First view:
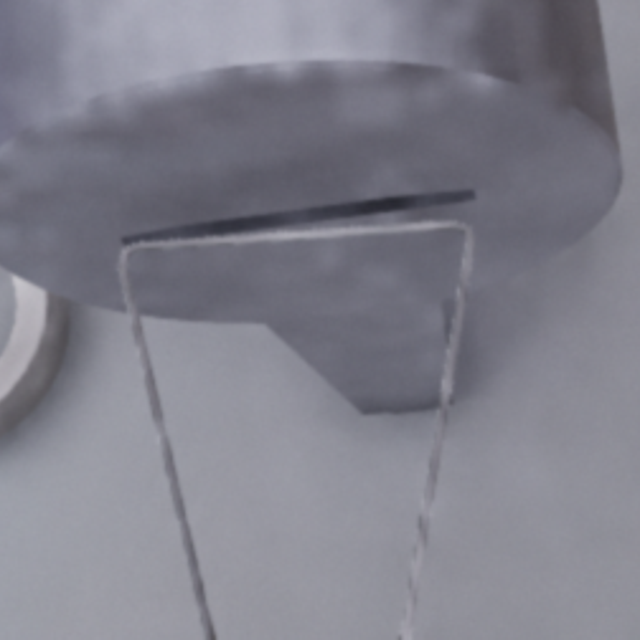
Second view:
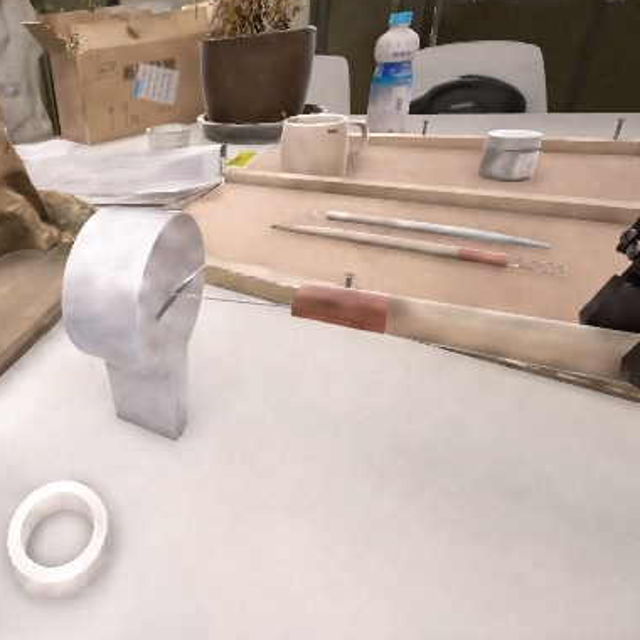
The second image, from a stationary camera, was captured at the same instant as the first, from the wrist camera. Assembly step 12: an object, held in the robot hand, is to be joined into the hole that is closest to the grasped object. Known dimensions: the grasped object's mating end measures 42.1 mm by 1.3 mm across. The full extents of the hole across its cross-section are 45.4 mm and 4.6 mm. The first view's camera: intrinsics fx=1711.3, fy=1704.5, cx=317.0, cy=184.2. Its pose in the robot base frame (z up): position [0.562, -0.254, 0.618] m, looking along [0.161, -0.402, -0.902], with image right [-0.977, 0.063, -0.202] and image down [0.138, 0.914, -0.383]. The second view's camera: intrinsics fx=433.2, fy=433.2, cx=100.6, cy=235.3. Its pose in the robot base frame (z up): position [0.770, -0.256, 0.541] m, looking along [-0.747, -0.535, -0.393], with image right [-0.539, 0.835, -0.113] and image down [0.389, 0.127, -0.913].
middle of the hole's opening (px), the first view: [295, 217]
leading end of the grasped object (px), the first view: [295, 230]
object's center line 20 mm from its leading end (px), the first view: [302, 392]
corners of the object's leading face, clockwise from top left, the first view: [122, 240], [468, 217], [468, 220], [124, 243]
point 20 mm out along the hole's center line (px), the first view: [305, 370]
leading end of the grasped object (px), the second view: [187, 278]
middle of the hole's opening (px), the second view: [176, 294]
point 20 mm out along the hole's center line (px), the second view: [215, 302]
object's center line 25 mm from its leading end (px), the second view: [239, 287]
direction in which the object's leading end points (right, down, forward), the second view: [-0.83, -0.12, 0.55]
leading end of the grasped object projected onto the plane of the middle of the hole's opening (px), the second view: [176, 276]
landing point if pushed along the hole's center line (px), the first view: [292, 186]

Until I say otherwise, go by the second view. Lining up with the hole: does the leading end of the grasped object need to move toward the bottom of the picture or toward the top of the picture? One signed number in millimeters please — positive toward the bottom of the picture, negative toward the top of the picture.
8.9

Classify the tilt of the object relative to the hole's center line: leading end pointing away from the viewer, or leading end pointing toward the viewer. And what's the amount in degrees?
1 deg away

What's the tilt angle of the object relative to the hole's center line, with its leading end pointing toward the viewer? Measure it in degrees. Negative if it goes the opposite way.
-1

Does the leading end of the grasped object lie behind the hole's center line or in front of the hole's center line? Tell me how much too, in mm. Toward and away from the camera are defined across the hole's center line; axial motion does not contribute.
3.7 mm in front

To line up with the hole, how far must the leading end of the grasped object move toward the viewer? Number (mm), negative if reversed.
-3.7

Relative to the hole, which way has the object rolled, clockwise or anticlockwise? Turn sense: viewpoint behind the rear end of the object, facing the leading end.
clockwise

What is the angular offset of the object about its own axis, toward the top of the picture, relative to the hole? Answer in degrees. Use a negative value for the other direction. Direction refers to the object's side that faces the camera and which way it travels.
8
